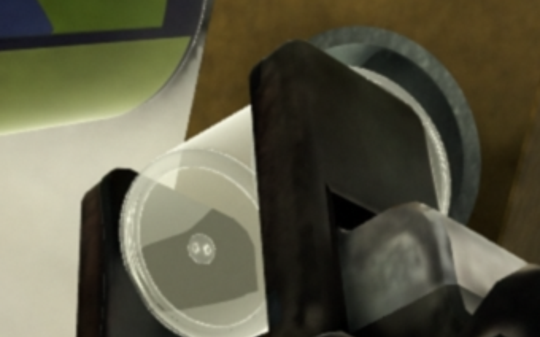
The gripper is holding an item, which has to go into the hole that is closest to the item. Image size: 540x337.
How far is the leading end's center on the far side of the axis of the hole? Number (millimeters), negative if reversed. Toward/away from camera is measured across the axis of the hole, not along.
0

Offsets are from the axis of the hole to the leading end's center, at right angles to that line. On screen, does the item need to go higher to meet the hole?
Yes

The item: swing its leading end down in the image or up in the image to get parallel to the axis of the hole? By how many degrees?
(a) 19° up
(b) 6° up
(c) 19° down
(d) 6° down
d

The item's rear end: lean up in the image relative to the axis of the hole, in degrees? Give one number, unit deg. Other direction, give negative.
-6

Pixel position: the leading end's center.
(349, 174)

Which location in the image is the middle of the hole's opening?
(360, 155)

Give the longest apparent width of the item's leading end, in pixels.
223 px

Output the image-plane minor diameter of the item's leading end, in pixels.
190 px

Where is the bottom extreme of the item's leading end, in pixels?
(383, 280)

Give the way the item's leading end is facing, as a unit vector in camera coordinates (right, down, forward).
[0.46, -0.16, 0.87]

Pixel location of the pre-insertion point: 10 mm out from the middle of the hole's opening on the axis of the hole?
(321, 165)

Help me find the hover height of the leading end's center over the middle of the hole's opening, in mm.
5 mm

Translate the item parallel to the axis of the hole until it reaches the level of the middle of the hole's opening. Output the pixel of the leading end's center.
(366, 169)
